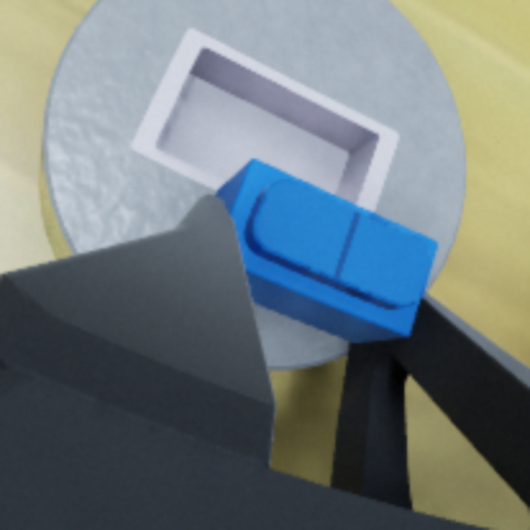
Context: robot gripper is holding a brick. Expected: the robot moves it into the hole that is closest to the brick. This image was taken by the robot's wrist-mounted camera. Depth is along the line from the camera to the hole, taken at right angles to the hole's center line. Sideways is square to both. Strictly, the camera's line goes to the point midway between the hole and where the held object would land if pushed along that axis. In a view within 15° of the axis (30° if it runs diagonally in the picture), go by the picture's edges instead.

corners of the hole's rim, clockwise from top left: (202, 45), (380, 135), (344, 237), (153, 147)
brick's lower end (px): (288, 267)
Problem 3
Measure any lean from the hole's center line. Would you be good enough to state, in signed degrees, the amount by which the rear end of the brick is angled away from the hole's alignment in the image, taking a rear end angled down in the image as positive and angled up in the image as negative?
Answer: -2°
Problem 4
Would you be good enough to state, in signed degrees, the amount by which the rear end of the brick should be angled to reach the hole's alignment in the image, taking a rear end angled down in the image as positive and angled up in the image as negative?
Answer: +2°
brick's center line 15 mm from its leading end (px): (322, 254)
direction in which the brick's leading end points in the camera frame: [-0.31, 0.37, 0.88]
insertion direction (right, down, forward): [-0.30, 0.33, 0.89]
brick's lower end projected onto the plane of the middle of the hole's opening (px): (281, 269)
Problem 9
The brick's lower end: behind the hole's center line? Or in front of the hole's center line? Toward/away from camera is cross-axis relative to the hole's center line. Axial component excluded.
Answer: in front
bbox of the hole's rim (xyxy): [153, 45, 380, 237]
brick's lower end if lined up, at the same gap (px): (280, 135)
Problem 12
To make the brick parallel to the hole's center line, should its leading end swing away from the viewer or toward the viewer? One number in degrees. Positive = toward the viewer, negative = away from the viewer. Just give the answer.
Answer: -2
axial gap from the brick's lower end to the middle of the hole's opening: 3.9 mm
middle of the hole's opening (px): (273, 141)
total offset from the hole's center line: 22.5 mm
